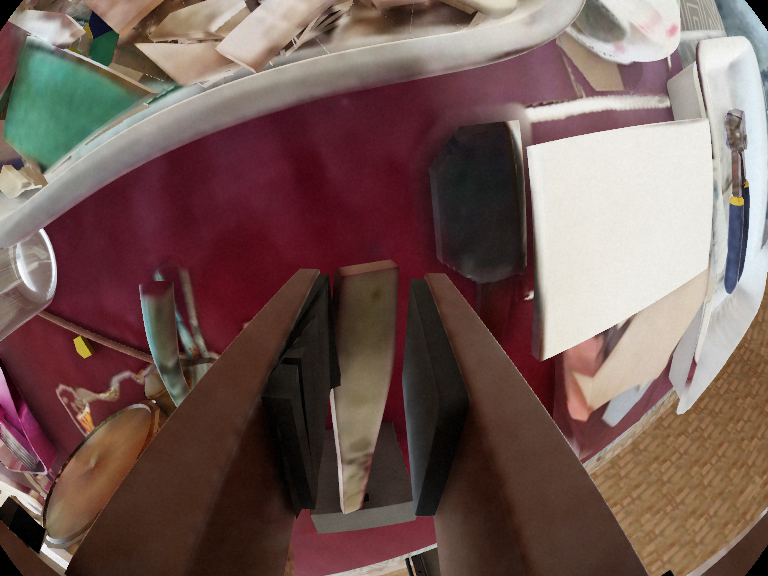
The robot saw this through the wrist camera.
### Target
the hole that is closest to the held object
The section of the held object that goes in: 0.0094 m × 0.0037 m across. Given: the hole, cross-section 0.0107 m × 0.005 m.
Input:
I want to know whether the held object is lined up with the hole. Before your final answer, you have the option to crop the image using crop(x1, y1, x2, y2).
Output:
crop(290, 450, 400, 560)
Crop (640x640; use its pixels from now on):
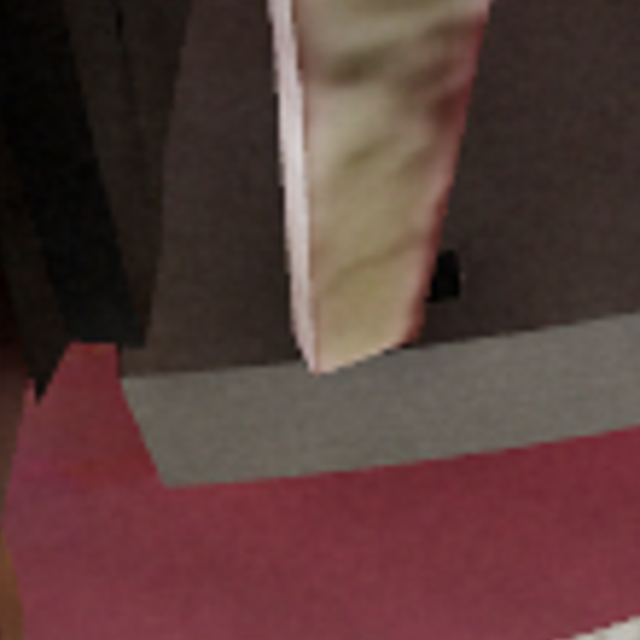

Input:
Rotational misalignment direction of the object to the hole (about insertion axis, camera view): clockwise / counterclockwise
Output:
counterclockwise

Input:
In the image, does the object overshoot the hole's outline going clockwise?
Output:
No.

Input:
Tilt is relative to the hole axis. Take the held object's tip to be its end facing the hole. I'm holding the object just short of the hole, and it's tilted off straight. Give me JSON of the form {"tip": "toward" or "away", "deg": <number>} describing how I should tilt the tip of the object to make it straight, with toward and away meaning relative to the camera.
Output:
{"tip": "toward", "deg": 9}

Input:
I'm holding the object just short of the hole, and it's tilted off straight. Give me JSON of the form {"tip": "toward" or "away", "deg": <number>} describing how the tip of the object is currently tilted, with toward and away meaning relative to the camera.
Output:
{"tip": "away", "deg": 9}

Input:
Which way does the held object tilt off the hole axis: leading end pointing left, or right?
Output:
Left

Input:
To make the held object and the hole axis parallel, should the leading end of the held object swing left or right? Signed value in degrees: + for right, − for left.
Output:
6

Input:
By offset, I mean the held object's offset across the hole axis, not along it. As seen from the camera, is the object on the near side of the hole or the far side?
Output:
near

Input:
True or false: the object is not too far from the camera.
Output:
True

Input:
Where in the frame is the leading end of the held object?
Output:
(357, 338)

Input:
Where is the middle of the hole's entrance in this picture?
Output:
(395, 282)

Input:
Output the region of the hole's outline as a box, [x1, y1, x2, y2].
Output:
[327, 249, 464, 314]

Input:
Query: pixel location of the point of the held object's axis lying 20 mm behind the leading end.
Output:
(362, 234)

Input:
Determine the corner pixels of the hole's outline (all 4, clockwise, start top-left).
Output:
(327, 266), (455, 249), (464, 297), (334, 314)

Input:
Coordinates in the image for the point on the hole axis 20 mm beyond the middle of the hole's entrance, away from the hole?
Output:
(372, 149)

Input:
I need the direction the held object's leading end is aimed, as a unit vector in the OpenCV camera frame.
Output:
[-0.10, 0.88, 0.47]

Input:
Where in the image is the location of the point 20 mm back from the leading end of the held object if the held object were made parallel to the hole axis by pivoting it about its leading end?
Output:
(327, 201)

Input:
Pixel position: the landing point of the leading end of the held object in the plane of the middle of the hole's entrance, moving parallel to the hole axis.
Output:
(365, 377)

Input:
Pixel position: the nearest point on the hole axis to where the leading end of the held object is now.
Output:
(388, 240)

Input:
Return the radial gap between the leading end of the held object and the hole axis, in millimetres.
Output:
10
